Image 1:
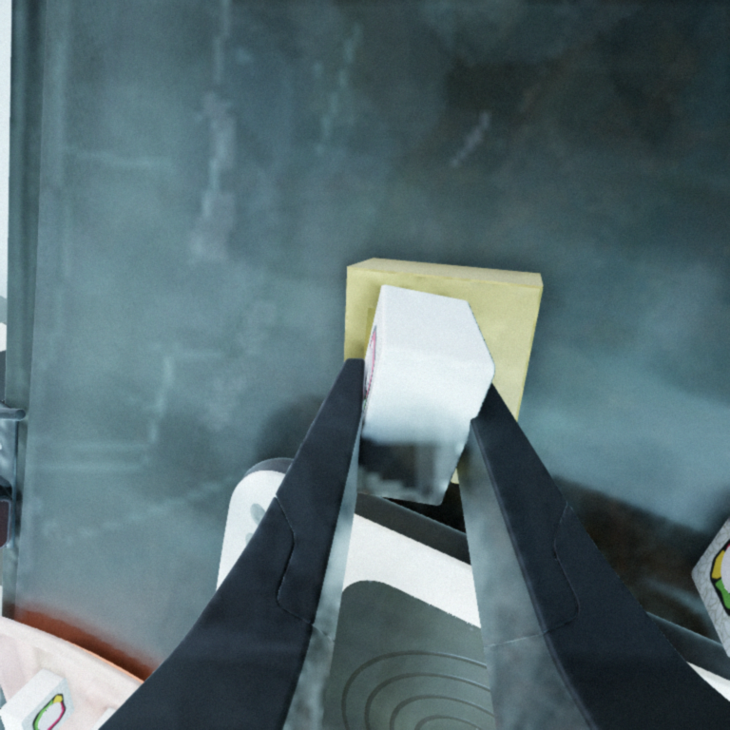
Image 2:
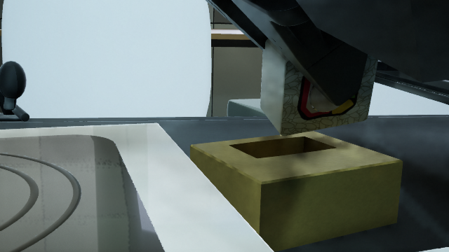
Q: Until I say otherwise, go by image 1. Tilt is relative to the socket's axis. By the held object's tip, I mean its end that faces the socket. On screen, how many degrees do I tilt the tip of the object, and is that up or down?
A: 12°, down

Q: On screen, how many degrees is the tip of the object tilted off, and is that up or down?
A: 12°, up

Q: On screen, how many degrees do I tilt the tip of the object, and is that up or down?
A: 12°, down

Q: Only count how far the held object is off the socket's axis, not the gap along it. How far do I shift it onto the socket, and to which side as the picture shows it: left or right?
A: 4.9 mm to the left

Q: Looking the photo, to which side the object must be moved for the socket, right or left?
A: Left

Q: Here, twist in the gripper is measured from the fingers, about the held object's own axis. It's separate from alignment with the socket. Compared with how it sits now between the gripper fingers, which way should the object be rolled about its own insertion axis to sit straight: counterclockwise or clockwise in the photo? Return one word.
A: counterclockwise

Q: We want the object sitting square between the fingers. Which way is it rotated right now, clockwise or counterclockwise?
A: Right now it's rotated clockwise, by 11°.

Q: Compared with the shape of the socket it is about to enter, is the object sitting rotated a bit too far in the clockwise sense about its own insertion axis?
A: Yes

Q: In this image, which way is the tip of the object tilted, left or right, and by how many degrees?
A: Left, 17 degrees

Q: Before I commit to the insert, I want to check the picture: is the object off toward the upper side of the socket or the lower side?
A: It's off toward the upper side in the picture.
